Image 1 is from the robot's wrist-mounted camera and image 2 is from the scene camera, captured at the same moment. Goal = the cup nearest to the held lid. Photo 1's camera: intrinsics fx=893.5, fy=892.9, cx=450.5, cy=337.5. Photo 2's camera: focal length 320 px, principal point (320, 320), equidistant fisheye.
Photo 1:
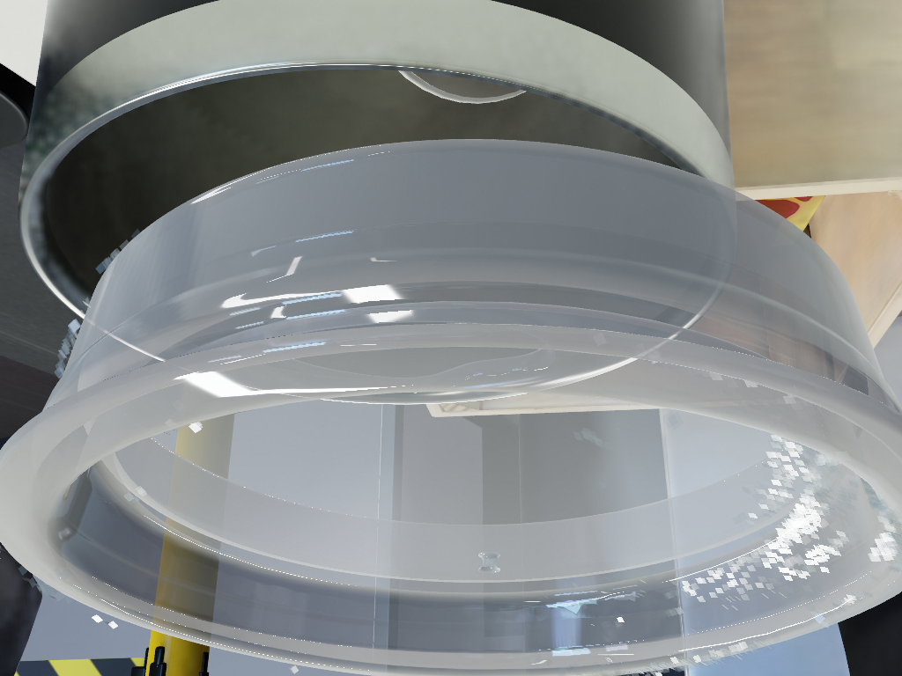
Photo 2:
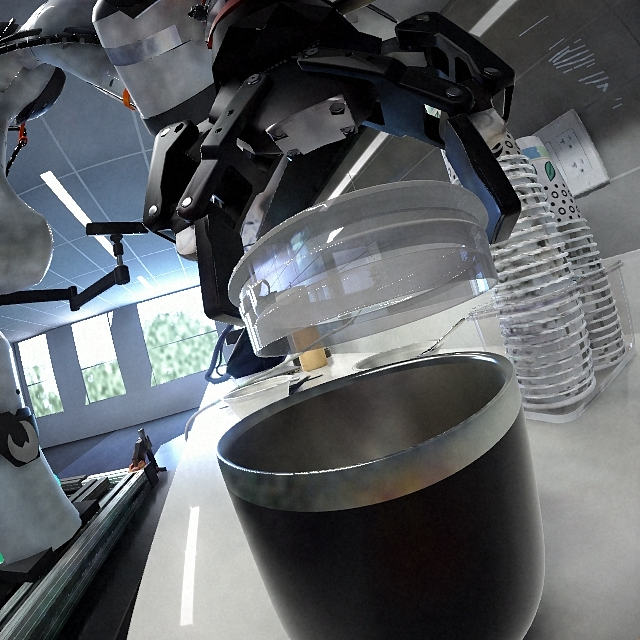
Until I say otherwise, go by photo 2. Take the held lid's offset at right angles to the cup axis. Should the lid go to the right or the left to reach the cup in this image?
The left
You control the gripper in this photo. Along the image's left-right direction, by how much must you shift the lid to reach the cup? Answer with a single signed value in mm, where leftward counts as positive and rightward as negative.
+9.9 mm
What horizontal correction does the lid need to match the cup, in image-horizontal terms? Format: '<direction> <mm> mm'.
left 9.9 mm
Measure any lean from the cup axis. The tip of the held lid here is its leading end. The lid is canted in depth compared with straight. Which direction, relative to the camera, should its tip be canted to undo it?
Away from the camera
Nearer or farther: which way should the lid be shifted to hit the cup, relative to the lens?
Nearer
